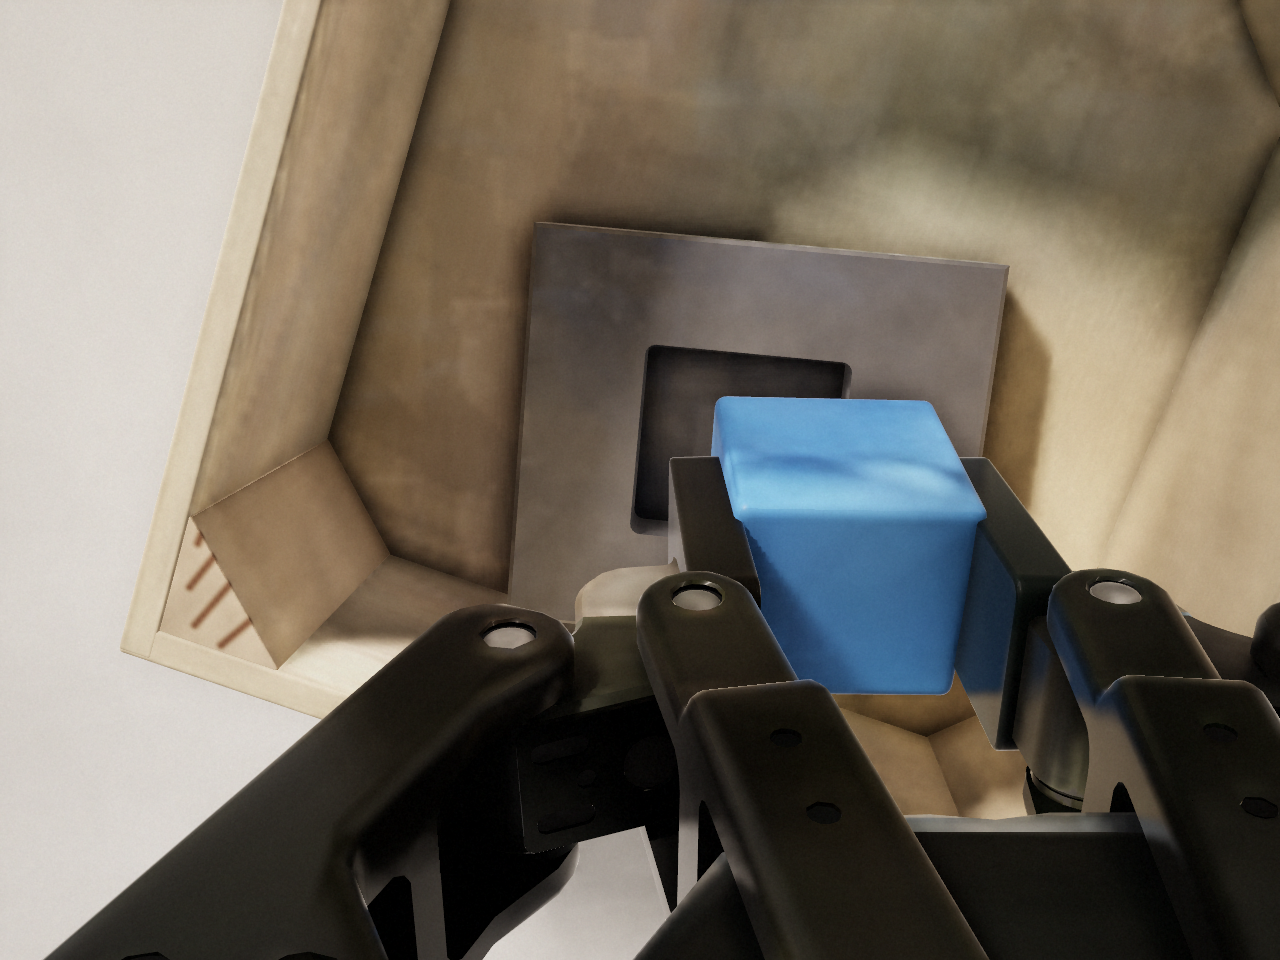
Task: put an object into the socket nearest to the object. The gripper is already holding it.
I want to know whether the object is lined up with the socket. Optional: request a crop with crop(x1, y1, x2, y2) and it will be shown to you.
crop(370, 200, 1070, 900)
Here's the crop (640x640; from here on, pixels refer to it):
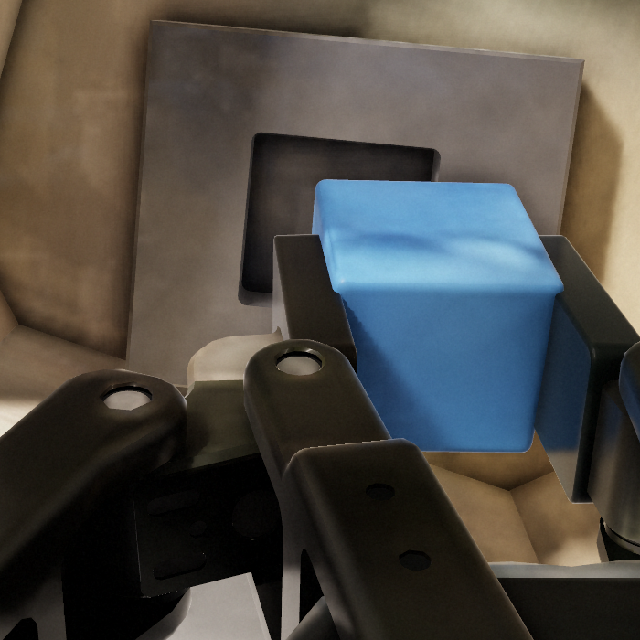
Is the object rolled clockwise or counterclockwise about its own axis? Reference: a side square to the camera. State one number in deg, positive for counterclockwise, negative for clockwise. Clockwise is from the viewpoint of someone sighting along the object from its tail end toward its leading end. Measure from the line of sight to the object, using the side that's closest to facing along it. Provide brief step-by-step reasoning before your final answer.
Across its leading end, its midline runs from [308, 258] to [500, 261]
Square to the camera, that would run from [312, 287] to [499, 232]
So it's rolled about 20° clockwise
So: -20
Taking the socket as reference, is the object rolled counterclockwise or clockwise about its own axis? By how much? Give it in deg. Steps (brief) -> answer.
Across its leading end, its midline runs from [308, 258] to [500, 261]
Matched to the socket, that would run from [308, 254] to [500, 265]
So it's rolled about 2° counterclockwise
So: counterclockwise, 2 deg
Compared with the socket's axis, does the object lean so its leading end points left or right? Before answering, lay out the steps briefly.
Leading end at [405, 260]
20 mm back along its center line: [427, 333]
If it were straight, that would be at [415, 289]
The difference has a component of 13.4 px right
At about 7.39 px/mm, that's 13.4 / 7.39 = 1.8 mm
Its tail end leans asin(1.8 / 20) = 5° that way, so its leading end points left
So: left
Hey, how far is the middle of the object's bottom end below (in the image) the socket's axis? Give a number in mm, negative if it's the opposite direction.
2.7
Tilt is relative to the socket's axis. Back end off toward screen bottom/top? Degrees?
Toward screen bottom, 19°
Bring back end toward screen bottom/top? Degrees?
Toward screen top, 19°
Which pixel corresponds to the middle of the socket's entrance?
[337, 228]
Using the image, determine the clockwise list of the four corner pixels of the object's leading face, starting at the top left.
[315, 175], [514, 180], [487, 337], [302, 334]
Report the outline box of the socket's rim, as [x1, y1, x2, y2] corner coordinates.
[236, 131, 441, 322]
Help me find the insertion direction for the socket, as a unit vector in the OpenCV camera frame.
[0.06, -0.20, 0.98]
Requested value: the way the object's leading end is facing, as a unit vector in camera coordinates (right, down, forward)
[-0.04, -0.50, 0.86]
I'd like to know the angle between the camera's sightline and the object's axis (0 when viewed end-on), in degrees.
32 deg
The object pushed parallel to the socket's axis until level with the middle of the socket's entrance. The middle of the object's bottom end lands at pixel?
[399, 245]
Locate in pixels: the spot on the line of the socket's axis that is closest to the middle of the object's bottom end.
[338, 242]
